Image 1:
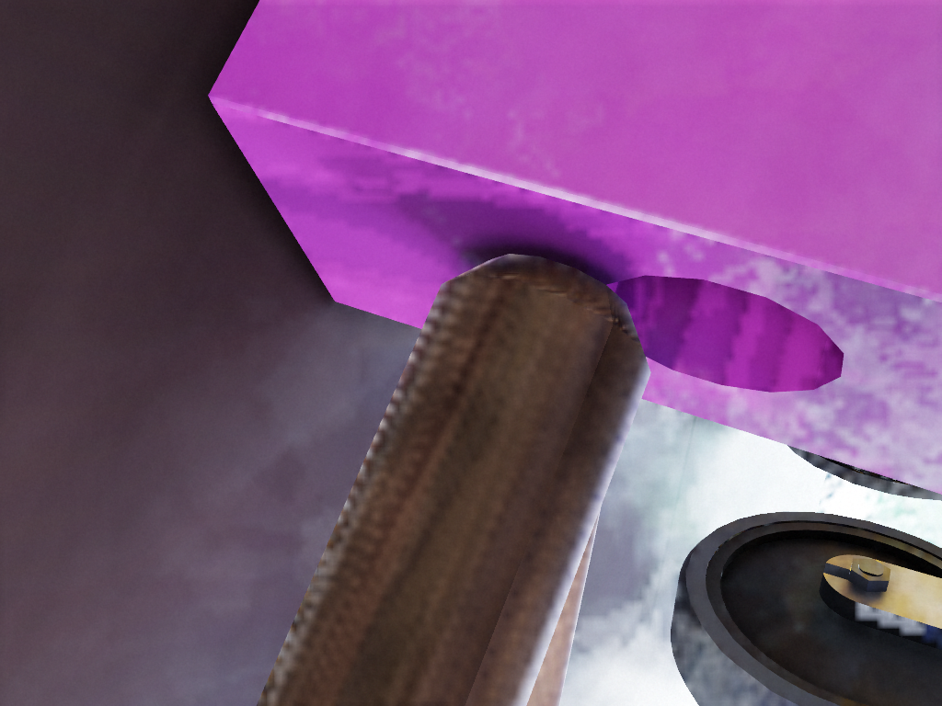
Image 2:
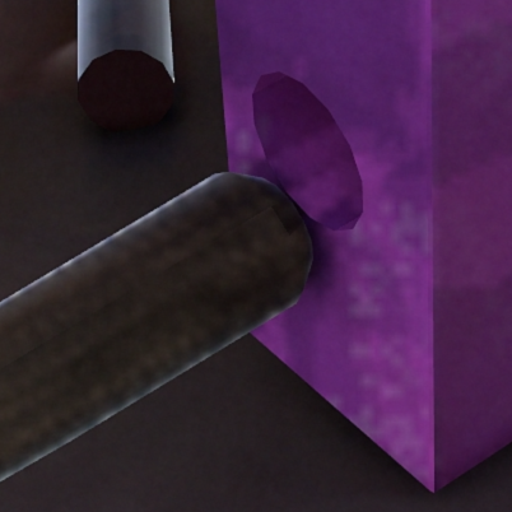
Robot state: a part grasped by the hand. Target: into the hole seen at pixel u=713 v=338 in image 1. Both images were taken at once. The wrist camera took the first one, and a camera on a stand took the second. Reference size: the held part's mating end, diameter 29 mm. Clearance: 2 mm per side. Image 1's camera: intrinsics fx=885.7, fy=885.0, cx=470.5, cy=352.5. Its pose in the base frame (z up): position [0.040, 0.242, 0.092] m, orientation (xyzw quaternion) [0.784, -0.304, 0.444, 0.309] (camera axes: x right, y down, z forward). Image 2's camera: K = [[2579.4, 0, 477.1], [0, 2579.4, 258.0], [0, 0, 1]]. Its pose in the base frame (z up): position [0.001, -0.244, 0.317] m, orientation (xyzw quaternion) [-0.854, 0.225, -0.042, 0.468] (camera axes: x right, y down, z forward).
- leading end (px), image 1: (558, 294)
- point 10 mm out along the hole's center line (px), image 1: (692, 407)
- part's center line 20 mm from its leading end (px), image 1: (501, 434)
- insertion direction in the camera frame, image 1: [0.35, -0.89, 0.29]
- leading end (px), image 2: (280, 223)
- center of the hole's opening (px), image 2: (306, 152)
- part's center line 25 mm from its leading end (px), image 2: (175, 287)
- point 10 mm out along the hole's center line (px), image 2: (264, 176)
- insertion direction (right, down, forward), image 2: [0.75, -0.46, 0.48]
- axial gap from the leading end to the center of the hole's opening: 2.8 mm
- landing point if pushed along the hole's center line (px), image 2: (291, 217)
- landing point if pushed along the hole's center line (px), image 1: (564, 276)
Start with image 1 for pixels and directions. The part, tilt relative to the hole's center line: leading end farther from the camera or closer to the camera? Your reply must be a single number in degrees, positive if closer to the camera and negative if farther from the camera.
0
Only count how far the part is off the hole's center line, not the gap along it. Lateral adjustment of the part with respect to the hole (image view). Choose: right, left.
Right
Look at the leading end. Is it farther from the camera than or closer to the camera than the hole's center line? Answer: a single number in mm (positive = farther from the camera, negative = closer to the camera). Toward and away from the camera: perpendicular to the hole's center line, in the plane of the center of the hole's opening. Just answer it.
-4.7
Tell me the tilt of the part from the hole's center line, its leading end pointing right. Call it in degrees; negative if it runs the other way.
2
